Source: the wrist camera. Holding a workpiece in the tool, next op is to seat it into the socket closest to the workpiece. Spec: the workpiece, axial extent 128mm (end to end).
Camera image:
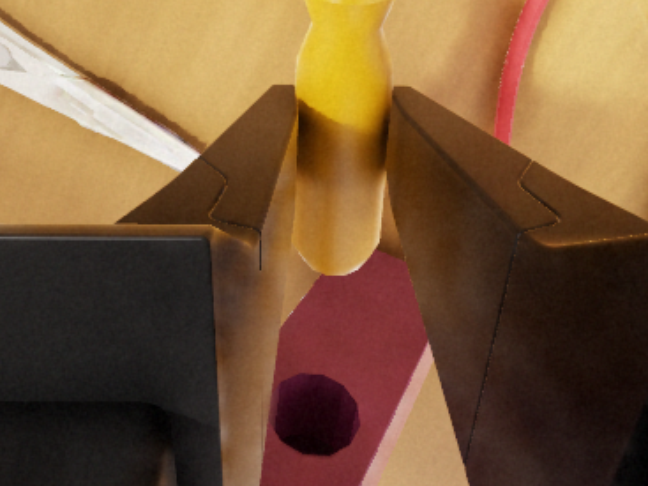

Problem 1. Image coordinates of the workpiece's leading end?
(333, 257)

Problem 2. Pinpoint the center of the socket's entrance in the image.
(313, 412)

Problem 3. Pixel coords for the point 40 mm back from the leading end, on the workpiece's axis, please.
(343, 74)

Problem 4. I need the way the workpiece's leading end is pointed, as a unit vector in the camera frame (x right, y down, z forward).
[0.00, 0.87, 0.49]

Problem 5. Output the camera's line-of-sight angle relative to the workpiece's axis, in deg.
46 degrees

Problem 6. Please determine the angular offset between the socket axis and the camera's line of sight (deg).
38 degrees

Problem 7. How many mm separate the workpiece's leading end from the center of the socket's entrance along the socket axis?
34.3 mm

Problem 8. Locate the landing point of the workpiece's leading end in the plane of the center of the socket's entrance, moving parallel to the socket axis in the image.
(313, 379)

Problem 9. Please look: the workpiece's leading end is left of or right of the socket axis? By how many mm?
left, 1.2 mm

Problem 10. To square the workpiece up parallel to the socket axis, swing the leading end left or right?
left

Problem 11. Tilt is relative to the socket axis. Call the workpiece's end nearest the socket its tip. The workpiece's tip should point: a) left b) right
a

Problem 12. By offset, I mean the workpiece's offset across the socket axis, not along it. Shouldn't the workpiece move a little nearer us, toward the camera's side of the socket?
Yes

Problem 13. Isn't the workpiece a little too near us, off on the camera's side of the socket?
No

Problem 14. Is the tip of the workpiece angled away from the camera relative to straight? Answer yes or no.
yes

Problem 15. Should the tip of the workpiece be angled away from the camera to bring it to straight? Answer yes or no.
no

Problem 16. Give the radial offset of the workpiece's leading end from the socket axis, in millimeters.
7.8 mm
